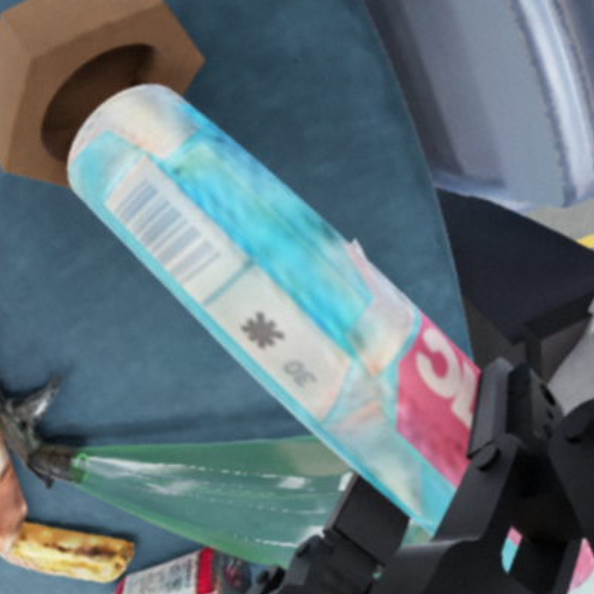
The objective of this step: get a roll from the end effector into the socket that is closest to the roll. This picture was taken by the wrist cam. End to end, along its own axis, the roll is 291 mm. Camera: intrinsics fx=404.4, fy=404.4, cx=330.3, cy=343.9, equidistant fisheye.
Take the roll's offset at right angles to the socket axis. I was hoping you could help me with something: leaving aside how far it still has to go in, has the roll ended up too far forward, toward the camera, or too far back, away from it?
back

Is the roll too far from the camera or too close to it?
Too far from the camera, by 7.8 mm.

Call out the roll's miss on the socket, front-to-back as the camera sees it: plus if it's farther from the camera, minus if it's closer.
+7.8 mm

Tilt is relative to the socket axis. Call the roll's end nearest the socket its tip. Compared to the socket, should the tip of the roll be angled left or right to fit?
Right.

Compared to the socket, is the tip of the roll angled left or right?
Left.

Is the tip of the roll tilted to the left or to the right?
The tip is tilted to the left.

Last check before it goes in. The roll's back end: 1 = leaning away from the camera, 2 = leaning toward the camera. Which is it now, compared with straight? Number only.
2
